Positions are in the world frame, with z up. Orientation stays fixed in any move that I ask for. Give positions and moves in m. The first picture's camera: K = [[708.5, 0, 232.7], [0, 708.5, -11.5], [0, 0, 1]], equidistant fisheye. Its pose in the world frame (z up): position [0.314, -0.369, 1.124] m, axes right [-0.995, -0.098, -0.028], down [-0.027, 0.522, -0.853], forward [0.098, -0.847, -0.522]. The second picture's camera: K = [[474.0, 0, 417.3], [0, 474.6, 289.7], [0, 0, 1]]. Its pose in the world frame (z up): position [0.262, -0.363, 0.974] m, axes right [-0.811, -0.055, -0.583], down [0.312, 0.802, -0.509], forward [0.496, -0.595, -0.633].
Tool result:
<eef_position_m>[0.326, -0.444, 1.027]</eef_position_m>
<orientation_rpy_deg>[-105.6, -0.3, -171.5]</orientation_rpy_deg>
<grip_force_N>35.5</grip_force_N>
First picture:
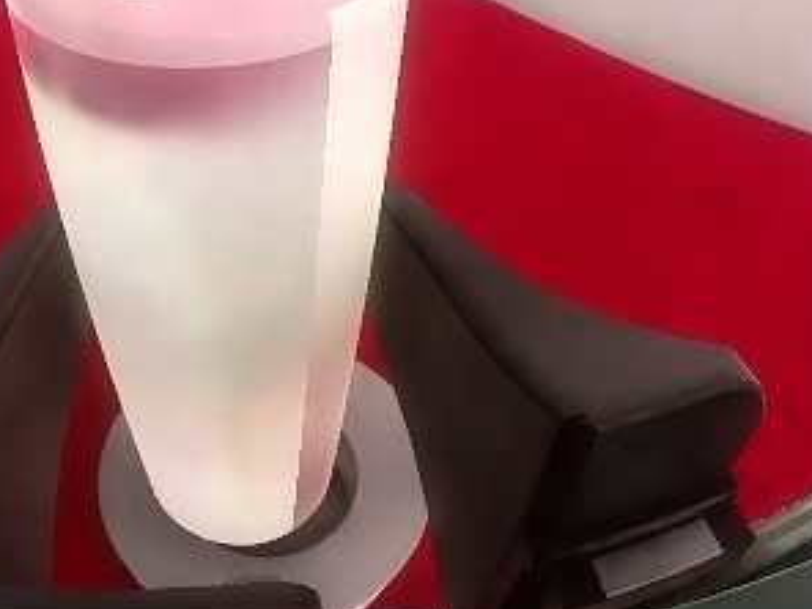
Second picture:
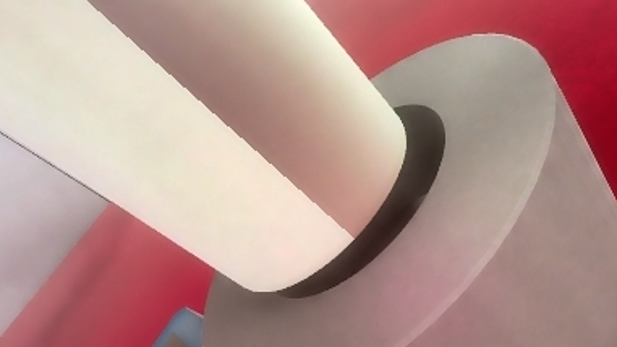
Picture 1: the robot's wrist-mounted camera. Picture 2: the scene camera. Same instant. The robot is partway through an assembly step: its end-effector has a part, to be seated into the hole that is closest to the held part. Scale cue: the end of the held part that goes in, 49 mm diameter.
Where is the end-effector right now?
[0.326, -0.444, 1.027]
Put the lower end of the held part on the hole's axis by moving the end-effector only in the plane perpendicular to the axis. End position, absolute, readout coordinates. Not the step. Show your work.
Now at [0.326, -0.444, 1.027]
Move by [-0.007, 0.002, 0.000]
x: 0.326 - 0.007 = 0.319
y: -0.444 + 0.002 = -0.442
z: 1.027 + 0.000 = 1.027
So: [0.319, -0.442, 1.027]
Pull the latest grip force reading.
35.5 N
